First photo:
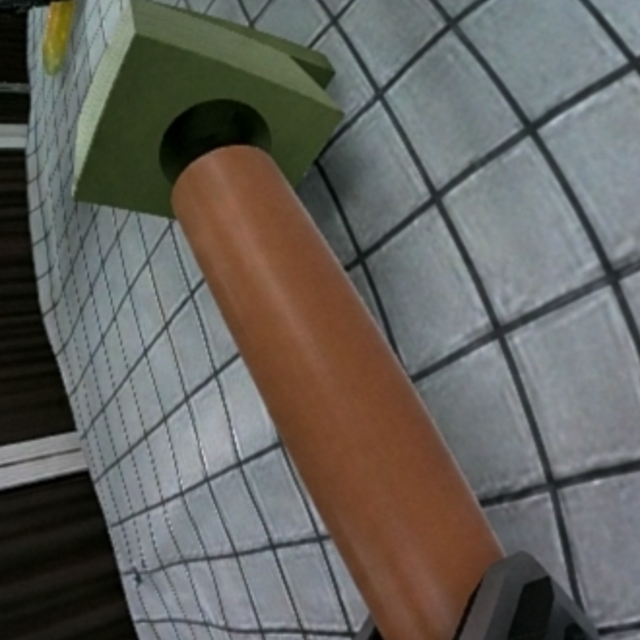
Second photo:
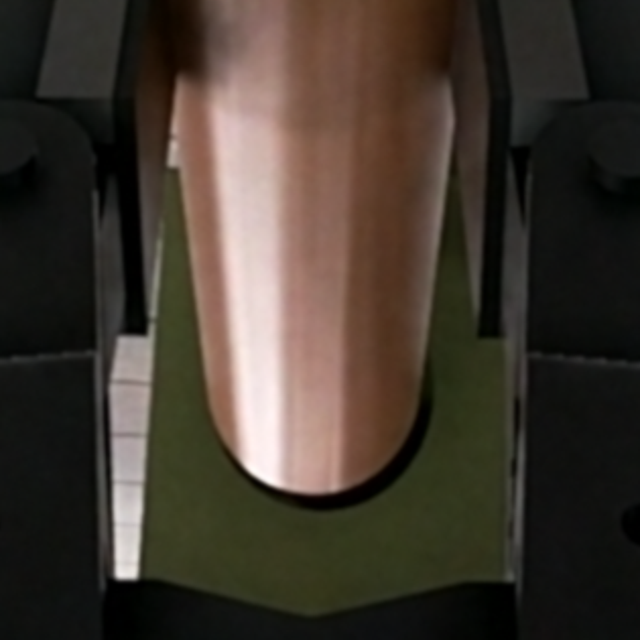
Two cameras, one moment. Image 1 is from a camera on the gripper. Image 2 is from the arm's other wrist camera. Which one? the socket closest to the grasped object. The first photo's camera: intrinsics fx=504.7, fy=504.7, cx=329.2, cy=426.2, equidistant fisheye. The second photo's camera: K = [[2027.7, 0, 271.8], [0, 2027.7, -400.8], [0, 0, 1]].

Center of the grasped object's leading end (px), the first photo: [223, 186]
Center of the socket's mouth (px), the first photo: [215, 150]
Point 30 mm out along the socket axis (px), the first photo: [240, 210]
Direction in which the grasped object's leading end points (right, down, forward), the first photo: [-0.45, -0.87, 0.22]
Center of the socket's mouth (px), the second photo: [320, 387]
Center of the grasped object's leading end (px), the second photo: [313, 385]
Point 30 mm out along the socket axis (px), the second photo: [289, 367]
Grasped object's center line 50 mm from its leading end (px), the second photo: [315, 228]
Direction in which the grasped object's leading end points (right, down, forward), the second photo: [0.01, 0.63, 0.78]
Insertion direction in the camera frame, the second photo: [0.14, 0.43, 0.89]
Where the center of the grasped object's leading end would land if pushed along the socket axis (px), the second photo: [330, 396]
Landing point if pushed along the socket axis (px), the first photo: [210, 153]

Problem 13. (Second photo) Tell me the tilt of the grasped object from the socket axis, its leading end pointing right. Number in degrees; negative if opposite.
-7

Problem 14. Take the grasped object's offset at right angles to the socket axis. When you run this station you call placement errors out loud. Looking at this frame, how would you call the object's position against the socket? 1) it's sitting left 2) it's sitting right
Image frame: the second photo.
2

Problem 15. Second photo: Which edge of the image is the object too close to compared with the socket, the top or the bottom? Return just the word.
bottom

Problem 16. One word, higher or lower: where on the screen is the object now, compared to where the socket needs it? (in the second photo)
lower

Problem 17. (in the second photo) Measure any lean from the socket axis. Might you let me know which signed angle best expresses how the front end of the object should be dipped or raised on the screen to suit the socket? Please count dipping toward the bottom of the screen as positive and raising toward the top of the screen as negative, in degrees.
-13°

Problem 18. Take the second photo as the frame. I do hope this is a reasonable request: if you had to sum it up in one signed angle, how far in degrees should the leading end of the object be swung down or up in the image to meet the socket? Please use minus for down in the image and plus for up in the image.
+13°
